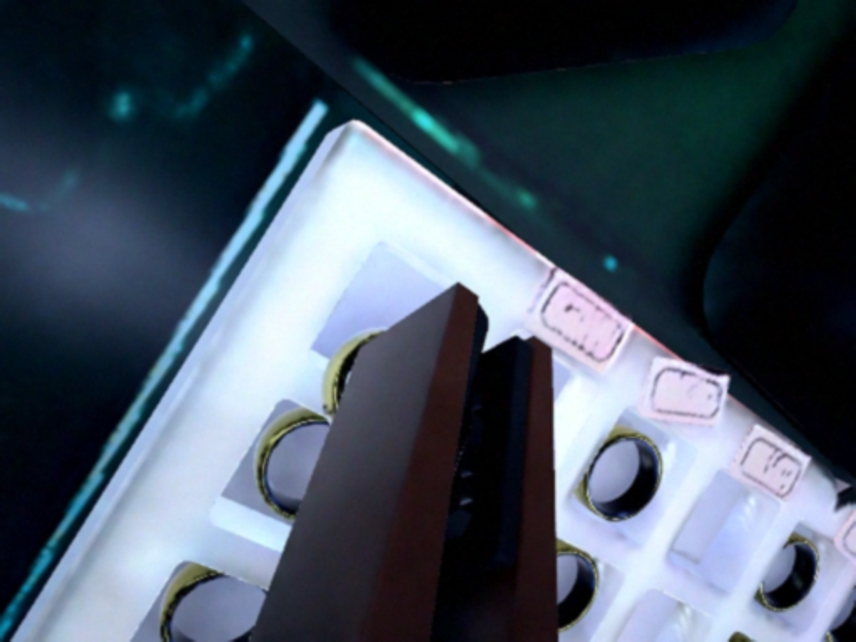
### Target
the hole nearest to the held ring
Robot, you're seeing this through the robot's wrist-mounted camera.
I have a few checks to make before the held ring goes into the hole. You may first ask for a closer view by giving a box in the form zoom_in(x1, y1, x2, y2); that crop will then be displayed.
zoom_in(170, 90, 620, 540)
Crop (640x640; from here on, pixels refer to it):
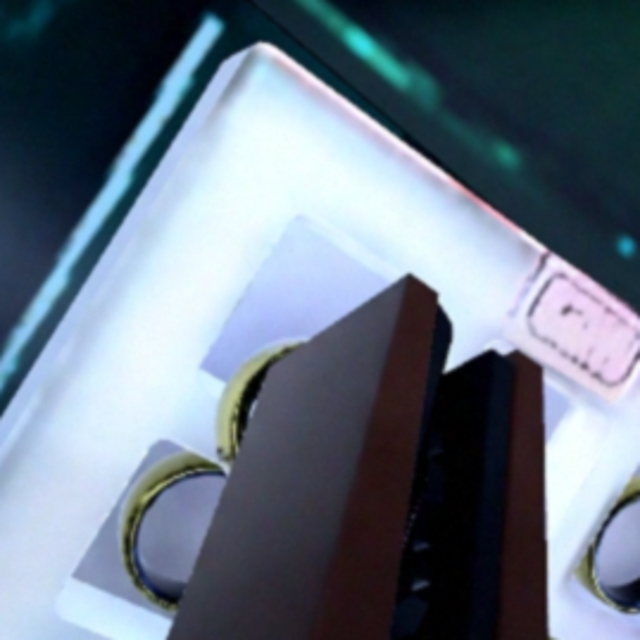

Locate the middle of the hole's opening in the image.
(327, 343)

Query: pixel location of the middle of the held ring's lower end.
(296, 423)

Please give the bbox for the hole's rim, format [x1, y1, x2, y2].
[191, 206, 451, 469]

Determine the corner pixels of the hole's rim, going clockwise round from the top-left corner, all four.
(299, 206), (451, 308), (353, 469), (191, 380)

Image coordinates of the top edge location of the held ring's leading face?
(291, 336)

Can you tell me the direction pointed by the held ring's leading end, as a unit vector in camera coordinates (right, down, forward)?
[-0.46, -0.06, 0.89]

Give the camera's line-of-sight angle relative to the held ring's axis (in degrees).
25 degrees

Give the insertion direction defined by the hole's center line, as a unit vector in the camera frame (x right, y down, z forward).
[-0.34, -0.18, 0.92]

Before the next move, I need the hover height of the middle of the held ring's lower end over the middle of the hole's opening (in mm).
4 mm

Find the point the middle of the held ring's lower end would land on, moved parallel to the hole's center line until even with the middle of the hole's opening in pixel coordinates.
(288, 415)

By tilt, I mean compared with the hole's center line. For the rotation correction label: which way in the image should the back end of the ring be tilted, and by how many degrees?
Left, 8°

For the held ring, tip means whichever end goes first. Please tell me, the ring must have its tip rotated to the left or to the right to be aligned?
To the right.

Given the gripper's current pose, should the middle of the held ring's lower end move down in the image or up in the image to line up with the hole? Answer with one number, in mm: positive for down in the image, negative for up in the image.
-10

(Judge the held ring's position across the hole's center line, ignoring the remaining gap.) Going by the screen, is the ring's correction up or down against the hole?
The correction is up on the screen.

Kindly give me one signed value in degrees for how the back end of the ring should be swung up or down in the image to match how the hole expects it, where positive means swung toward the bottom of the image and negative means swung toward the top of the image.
+6°
